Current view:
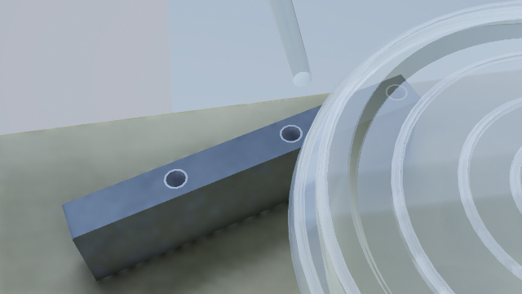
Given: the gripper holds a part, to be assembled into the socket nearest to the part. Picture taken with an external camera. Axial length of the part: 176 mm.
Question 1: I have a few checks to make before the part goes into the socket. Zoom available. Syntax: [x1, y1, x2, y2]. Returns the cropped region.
[210, 0, 450, 240]
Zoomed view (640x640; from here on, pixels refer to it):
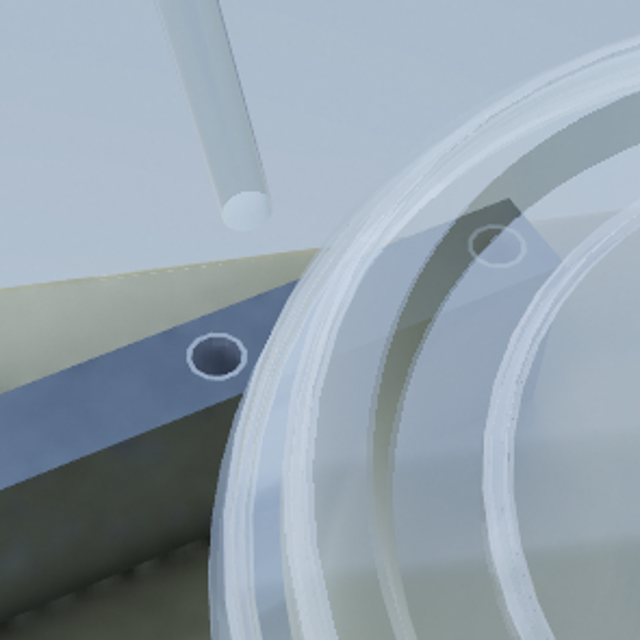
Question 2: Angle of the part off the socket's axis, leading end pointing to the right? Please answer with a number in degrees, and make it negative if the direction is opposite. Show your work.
Leading end at [247, 211]
20 mm back along its center line: [213, 92]
If it were straight, that would be at [249, 78]
The difference has a component of 36.4 px to the left
At about 9.57 px/mm, that's 36.4 / 9.57 = 3.8 mm
Its back end leans asin(3.8 / 20) = 11° that way, so its leading end points to the right
Final answer: 11
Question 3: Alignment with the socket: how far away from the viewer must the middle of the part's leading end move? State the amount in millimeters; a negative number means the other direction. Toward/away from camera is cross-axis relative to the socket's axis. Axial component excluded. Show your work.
Leading end at [247, 211], socket at [216, 356]
Gap along the axis ≈ 32.0 mm
Pushed straight in, it lands at [243, 382]
Its miss has a component of 25.9 px toward the viewer
Scale that way ≈ 6.03 px/mm
Offset = 25.9 / 6.03 = 4.3 mm
Final answer: 4.3
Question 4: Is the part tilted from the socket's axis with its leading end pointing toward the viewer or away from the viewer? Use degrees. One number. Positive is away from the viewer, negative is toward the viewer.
5
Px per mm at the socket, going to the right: 7.6
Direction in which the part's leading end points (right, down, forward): [0.23, 0.53, 0.82]
